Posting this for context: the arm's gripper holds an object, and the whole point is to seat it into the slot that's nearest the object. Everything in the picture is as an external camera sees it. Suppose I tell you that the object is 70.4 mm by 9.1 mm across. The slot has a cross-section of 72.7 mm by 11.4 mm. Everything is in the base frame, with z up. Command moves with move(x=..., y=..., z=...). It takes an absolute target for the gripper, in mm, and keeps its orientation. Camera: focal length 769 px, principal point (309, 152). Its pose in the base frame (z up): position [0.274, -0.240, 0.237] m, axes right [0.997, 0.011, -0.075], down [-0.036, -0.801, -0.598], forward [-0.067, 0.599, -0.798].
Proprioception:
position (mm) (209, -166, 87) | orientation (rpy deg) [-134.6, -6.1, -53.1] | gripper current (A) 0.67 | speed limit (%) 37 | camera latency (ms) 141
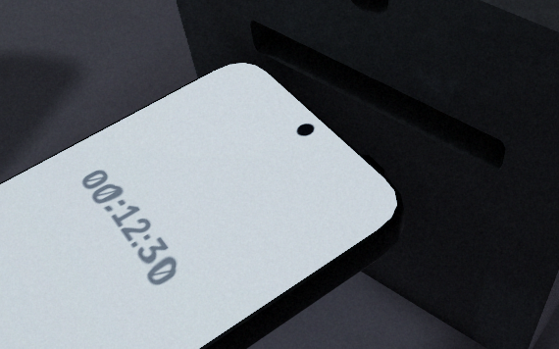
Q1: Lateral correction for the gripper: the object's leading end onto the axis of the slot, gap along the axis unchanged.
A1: move(x=212, y=-168, z=93)
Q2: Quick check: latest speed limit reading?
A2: 37%
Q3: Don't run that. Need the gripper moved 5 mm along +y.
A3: move(x=209, y=-161, z=87)
